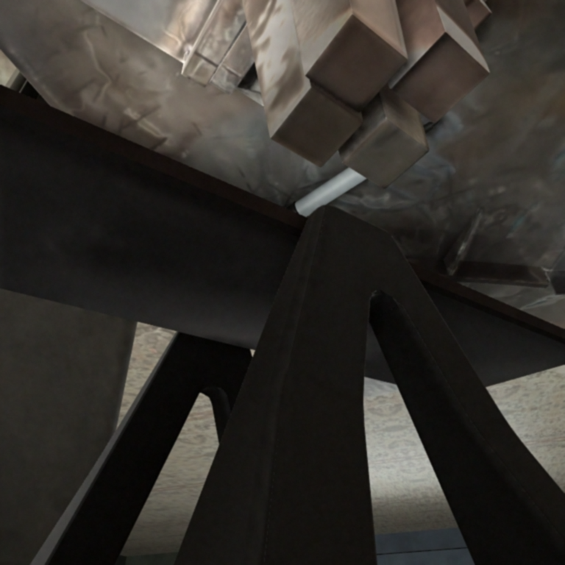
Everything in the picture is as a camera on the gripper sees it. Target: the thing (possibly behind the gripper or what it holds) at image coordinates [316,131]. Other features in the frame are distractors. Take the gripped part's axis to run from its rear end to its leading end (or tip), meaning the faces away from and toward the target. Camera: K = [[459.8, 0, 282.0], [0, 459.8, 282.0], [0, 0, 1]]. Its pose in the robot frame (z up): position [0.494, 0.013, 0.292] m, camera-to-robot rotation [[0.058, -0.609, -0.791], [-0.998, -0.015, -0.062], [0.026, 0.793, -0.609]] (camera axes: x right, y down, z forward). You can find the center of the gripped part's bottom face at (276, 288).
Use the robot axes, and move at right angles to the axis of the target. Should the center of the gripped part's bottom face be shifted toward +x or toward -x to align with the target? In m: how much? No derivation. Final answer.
+x, 0.0051 m
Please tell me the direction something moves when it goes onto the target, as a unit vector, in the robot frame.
[0.00, 0.00, -1.00]
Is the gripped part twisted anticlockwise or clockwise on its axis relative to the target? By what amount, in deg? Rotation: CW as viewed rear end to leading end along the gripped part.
Anticlockwise, 1°
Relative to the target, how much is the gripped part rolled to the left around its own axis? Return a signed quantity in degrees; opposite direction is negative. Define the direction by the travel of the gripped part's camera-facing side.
1
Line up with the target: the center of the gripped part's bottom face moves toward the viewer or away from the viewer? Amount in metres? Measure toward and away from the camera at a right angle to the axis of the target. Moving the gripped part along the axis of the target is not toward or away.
Toward, 0.0036 m
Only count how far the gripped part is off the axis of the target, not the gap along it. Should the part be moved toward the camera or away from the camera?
toward the camera
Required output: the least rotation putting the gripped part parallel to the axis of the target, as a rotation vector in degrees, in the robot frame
[1, 8, 0]
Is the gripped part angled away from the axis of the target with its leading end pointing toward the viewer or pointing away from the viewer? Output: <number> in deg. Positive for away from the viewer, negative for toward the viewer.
-8
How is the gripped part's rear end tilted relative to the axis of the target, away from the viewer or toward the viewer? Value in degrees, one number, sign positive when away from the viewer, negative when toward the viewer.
8
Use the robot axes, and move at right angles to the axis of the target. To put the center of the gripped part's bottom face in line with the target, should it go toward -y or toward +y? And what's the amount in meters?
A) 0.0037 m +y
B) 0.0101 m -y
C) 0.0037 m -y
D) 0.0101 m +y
B
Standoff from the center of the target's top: 0.0439 m
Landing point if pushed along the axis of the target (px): (273, 147)
